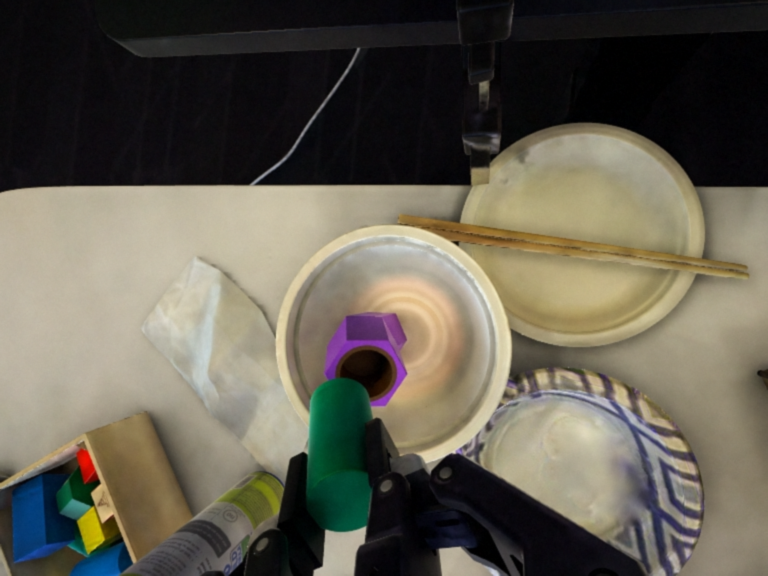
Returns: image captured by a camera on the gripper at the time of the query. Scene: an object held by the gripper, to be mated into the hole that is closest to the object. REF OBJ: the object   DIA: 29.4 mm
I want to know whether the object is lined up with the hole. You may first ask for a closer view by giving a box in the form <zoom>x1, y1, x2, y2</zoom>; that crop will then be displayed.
<zoom>190, 290, 450, 550</zoom>
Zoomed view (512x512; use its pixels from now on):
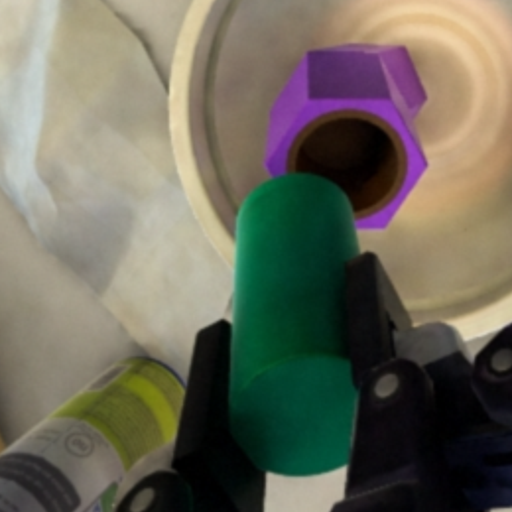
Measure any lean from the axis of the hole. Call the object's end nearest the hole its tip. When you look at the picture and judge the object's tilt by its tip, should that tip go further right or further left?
The tip should go further right.
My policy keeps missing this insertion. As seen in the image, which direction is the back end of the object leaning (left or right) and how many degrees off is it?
Right, 3 degrees
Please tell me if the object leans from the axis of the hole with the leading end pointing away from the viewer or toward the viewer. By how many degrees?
6 degrees toward
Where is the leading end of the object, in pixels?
[295, 222]
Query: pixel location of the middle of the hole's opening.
[347, 166]
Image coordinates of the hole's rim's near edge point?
[345, 117]
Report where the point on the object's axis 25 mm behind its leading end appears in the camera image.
[300, 290]
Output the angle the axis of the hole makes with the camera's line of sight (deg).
26
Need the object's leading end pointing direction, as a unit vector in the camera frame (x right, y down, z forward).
[-0.15, -0.34, 0.93]
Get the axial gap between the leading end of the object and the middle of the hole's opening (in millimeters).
30.6
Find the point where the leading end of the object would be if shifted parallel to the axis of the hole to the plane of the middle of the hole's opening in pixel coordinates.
[296, 168]
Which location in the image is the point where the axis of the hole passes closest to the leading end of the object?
[353, 219]
